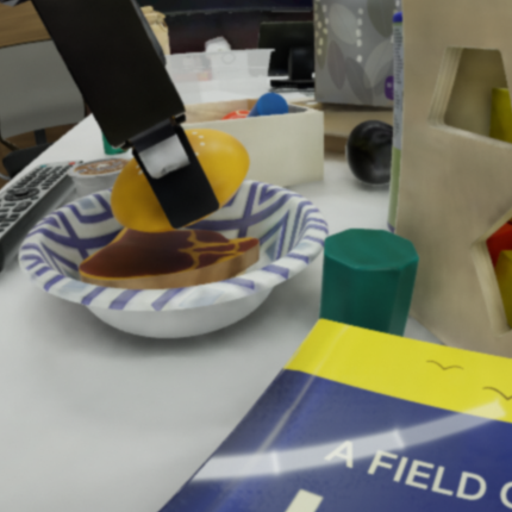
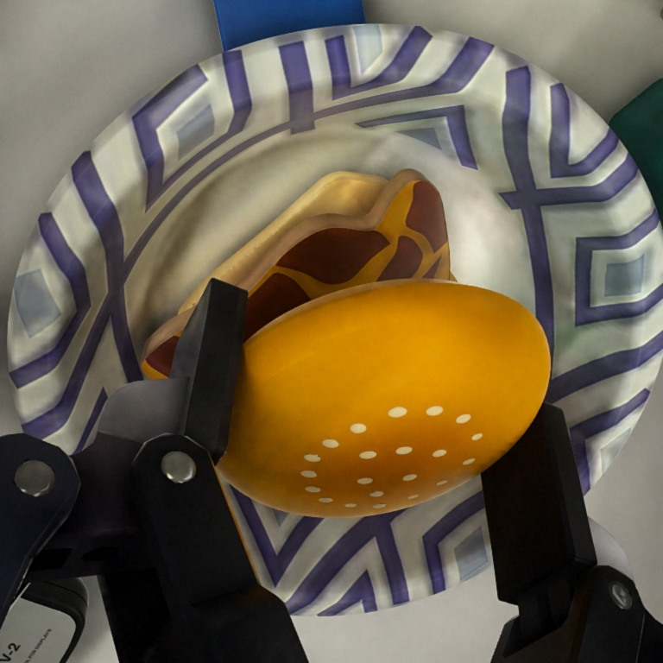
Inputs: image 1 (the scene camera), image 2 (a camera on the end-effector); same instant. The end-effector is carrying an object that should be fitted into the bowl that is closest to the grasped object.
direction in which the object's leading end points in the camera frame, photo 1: [0.37, 0.75, 0.55]
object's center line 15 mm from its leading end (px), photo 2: [387, 445]
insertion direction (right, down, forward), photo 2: [-0.15, -0.46, 0.88]
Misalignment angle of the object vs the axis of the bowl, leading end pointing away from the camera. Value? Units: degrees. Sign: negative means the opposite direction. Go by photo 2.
-23
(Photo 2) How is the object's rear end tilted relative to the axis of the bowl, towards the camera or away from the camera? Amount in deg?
23 deg away
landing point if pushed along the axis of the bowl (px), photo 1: [184, 214]
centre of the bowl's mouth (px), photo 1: [171, 218]
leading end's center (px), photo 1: [182, 188]
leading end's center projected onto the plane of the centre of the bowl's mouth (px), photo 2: [358, 351]
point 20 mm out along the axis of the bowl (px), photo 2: [376, 432]
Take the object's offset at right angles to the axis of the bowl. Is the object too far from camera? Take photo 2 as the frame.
No
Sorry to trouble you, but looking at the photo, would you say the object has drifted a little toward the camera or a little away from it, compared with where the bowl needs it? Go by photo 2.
toward
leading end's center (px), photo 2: [370, 383]
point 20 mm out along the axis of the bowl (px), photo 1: [167, 179]
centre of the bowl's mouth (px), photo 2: [359, 382]
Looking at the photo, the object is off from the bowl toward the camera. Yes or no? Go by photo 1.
No
